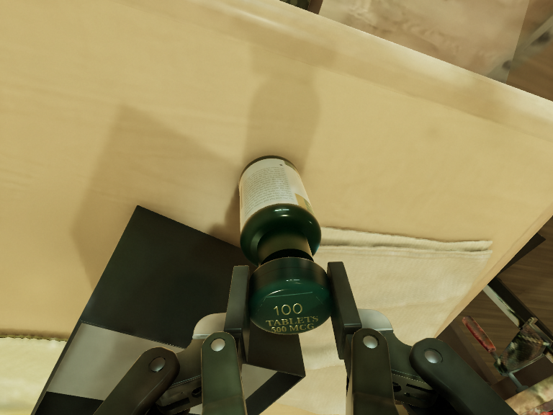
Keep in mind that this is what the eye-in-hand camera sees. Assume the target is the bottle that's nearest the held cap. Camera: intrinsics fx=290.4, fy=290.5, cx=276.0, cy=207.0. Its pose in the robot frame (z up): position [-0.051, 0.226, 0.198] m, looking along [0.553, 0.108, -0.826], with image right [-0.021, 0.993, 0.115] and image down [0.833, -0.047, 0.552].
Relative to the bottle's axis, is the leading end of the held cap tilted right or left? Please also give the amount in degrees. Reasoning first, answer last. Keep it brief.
Leading end at (288, 284)
10 mm back along its center line: (290, 301)
If it were straight, that would be at (291, 301)
The difference has a component of 1.7 px left
At about 2.16 px/mm, that's 1.7 / 2.16 = 0.8 mm
Its tail end leans asin(0.8 / 10) = 5° that way, so its leading end points right
=> right, 5 degrees
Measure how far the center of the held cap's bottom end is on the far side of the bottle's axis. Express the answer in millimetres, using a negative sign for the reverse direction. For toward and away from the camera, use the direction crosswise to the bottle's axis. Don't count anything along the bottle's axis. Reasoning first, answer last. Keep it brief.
Leading end at (288, 284), bottle at (287, 269)
Gap along the axis ≈ 15.4 mm
Pushed straight on, it lands at (284, 262)
Its miss has a component of 8.1 px toward the camera
Scale that way ≈ 1.31 px/mm
Offset = 8.1 / 1.31 = 6.2 mm
=> -6.2
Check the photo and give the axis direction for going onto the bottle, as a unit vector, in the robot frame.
[0.00, 0.00, -1.00]
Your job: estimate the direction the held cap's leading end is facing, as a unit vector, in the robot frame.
[-0.04, 0.07, -1.00]
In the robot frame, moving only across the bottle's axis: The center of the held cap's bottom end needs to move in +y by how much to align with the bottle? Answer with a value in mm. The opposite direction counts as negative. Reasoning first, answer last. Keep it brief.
Move right ≈ 0.8 mm, along [-0.18, 0.98, 0.00]
Move away from the camera ≈ 6.2 mm, along [0.98, 0.18, 0.00]
y: 0.8 × 0.98 + 6.2 × 0.18 = 1.9 mm
=> 1.9
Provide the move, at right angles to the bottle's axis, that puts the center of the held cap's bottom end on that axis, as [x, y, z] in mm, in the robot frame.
[5.9, 1.9, 0.0]
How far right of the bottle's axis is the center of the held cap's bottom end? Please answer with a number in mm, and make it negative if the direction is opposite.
-0.8
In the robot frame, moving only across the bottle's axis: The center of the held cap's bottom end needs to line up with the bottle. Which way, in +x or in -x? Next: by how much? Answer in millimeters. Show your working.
Move right ≈ 0.8 mm, along [-0.18, 0.98, 0.00]
Move away from the camera ≈ 6.2 mm, along [0.98, 0.18, 0.00]
x: 0.8 × -0.18 + 6.2 × 0.98 = 5.9 mm
=> +x, 5.9 mm
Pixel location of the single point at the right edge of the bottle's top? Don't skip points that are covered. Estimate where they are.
(314, 264)
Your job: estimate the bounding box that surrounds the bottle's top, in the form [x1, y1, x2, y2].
[259, 248, 314, 289]
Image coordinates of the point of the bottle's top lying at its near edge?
(283, 249)
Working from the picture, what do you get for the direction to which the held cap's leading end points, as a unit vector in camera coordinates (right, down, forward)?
[-0.04, -0.58, 0.81]
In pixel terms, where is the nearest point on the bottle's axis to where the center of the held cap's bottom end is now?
(291, 292)
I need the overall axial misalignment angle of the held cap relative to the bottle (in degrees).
5 degrees
